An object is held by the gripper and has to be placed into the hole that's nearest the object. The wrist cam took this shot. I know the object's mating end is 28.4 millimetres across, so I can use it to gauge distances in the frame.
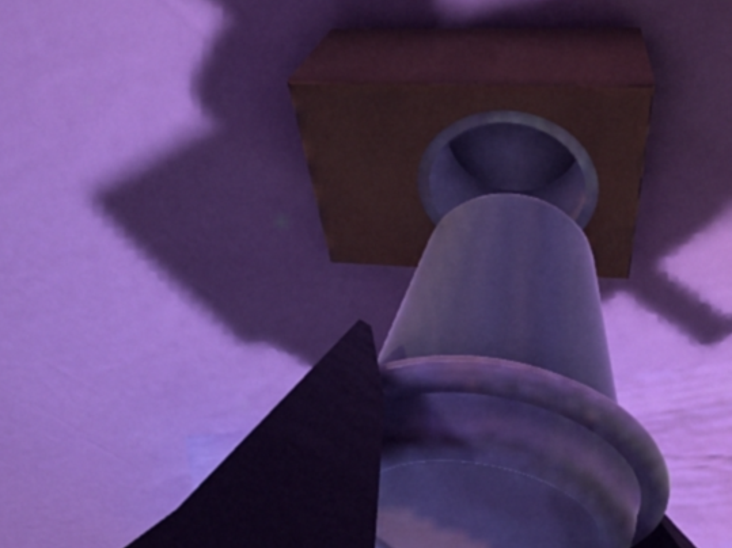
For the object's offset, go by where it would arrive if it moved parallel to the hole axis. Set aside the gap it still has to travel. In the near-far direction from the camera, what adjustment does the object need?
Move it farther from the camera.
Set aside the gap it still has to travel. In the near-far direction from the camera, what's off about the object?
It's too near the camera.
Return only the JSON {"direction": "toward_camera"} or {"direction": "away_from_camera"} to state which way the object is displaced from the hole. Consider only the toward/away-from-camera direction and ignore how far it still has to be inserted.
{"direction": "toward_camera"}
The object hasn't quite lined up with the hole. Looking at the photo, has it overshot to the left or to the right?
It has overshot to the right.
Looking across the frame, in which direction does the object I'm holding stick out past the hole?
To the right.
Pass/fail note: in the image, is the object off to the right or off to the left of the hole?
Off to the right
